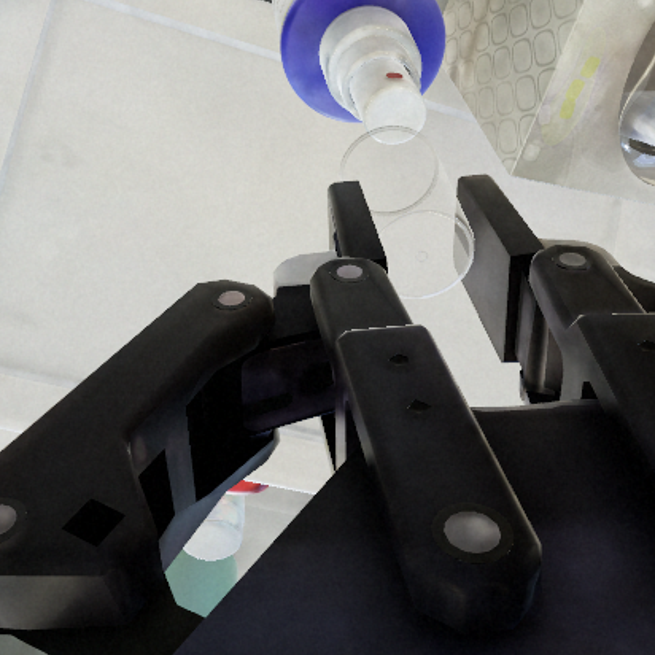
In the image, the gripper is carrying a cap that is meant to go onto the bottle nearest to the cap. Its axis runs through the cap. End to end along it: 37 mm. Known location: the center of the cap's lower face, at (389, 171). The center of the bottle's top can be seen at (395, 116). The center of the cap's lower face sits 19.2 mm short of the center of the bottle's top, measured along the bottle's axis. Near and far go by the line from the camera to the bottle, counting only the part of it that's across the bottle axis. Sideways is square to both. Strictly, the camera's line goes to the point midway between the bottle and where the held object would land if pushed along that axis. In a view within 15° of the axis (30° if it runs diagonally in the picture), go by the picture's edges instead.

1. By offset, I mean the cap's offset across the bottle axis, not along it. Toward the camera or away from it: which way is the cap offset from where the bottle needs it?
Away
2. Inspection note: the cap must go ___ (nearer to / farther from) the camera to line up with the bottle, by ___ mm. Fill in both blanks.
Nearer to, 3.2 mm
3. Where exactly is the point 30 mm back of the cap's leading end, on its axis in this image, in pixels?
(414, 238)
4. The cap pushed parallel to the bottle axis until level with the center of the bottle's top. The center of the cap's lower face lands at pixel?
(376, 137)
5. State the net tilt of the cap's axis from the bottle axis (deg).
1°
